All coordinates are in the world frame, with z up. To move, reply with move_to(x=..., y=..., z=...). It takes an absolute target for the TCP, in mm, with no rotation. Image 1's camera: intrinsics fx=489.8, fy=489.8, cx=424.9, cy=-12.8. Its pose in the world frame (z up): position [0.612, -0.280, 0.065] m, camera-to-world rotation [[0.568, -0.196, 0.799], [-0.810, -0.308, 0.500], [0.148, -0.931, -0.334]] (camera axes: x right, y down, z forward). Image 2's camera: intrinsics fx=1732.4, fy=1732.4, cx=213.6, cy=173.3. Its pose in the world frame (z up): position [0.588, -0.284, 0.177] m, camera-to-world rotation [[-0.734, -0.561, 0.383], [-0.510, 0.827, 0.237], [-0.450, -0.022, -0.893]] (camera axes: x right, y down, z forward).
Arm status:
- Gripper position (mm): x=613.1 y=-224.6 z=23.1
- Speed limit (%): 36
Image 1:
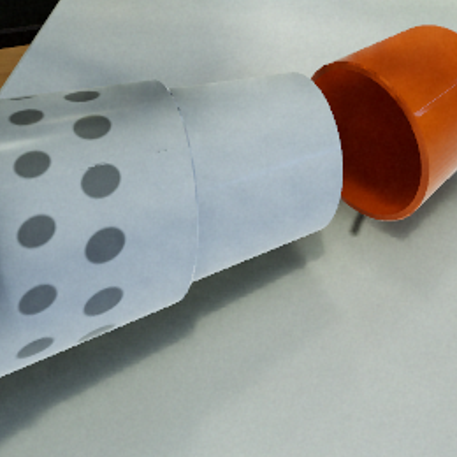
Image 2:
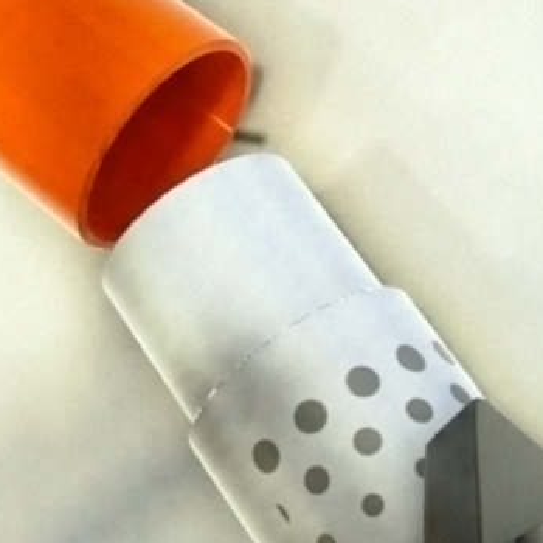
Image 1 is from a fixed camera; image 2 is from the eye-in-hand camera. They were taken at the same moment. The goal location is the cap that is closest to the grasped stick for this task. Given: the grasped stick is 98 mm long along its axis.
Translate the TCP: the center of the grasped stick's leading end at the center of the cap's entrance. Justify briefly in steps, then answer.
Now at x=613.1 y=-224.6 z=23.1
Move by x=7.9 y=-5.0 z=-0.1
x: 613.1 + 7.9 = 621.0
y: -224.6 - 5.0 = -229.6
z: 23.1 - 0.1 = 23.0
Final answer: move_to(x=621.0, y=-229.6, z=23.0)
